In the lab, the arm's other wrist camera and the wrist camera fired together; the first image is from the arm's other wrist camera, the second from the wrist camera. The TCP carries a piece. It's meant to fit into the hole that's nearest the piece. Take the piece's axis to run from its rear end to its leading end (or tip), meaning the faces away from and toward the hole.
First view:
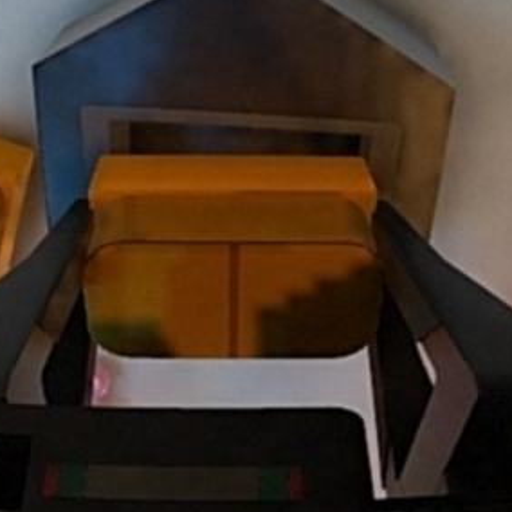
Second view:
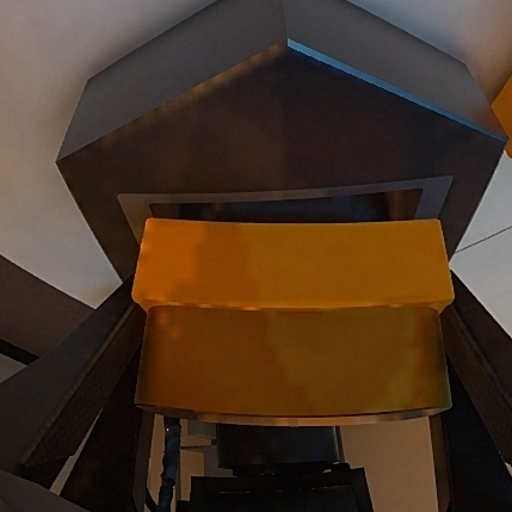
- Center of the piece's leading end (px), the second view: (293, 254)
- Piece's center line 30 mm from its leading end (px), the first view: (233, 279)
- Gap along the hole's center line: 7.3 mm
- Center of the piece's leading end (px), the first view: (231, 213)
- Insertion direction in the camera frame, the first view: [0.08, -0.53, 0.84]
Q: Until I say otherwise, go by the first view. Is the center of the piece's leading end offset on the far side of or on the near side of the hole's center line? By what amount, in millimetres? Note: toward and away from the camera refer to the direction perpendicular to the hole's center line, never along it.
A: Far side, 4.0 mm
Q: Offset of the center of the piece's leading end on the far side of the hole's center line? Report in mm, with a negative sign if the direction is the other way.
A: 4.0
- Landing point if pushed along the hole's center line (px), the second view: (290, 228)
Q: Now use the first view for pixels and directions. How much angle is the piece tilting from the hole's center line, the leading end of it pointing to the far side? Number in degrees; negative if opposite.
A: 5.4
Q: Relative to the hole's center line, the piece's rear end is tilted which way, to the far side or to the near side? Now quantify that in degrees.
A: Near side, 5.4°
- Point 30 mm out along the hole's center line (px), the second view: (299, 350)
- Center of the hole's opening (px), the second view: (288, 237)
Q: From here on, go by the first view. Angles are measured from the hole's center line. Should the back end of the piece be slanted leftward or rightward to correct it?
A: It should be slanted leftward.
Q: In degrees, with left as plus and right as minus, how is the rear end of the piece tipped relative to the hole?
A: -4.6°
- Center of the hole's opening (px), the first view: (237, 184)
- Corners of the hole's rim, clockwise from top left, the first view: (108, 119), (372, 135), (357, 246), (114, 229)
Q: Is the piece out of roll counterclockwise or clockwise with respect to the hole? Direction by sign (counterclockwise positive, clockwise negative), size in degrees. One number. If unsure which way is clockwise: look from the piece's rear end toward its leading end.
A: 1.0
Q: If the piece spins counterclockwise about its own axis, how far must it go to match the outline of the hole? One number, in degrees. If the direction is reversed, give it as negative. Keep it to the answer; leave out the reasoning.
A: -1.0
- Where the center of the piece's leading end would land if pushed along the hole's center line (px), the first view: (234, 198)
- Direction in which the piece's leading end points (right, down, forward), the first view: [-0.01, -0.46, 0.89]
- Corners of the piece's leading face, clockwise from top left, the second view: (145, 216), (441, 217), (412, 273), (176, 272)
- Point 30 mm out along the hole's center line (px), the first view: (226, 253)
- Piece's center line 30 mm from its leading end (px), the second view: (292, 379)
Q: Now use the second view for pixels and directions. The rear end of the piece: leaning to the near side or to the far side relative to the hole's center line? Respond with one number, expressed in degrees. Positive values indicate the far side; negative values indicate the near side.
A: 4.7
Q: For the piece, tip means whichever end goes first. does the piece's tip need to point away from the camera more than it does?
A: yes
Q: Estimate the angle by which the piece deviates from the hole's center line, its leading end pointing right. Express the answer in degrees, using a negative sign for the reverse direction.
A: 5.4
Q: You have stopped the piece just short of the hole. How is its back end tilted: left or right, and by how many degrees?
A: Left, 5.4°
